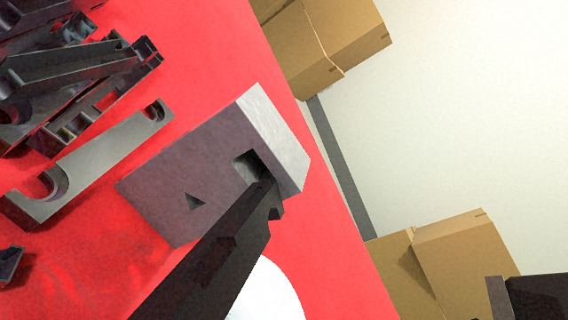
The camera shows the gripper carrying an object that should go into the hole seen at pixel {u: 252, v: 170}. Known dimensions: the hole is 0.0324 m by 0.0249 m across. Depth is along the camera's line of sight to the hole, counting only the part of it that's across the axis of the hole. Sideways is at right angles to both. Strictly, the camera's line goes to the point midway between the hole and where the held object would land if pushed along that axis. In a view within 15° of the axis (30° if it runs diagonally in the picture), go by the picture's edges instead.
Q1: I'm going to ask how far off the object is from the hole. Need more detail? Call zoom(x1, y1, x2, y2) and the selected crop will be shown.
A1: zoom(170, 70, 410, 310)
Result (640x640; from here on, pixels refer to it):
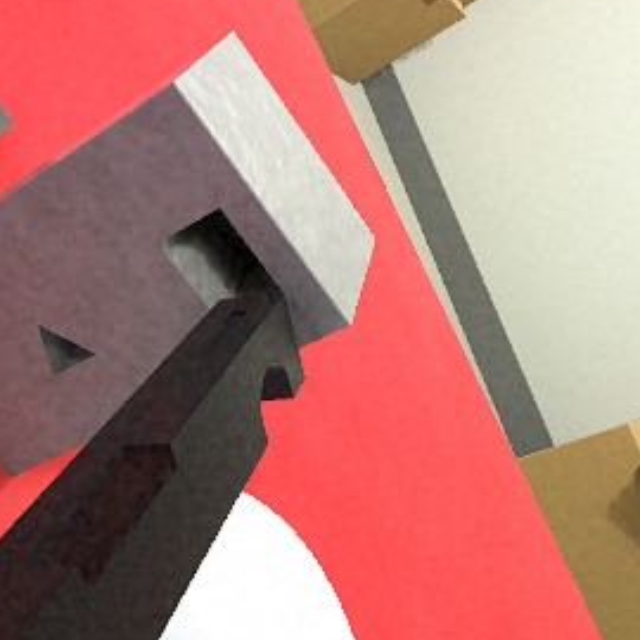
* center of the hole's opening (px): [220, 267]
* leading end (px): [263, 338]
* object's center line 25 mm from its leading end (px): [233, 379]
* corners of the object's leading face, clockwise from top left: [219, 299], [284, 292], [305, 378], [243, 382]
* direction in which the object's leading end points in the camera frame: [0.28, -0.34, 0.90]
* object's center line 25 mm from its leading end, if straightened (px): [240, 390]
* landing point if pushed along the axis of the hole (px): [266, 330]
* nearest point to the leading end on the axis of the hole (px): [215, 275]
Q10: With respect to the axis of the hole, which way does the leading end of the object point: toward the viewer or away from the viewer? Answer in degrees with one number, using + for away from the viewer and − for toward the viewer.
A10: 5
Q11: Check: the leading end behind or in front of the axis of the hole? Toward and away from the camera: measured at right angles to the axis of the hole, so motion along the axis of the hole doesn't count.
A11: behind
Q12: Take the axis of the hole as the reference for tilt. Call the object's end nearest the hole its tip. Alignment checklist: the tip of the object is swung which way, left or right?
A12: right
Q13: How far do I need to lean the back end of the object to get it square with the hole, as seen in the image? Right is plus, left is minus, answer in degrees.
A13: 7°
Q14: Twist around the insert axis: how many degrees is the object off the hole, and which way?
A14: 19°, clockwise
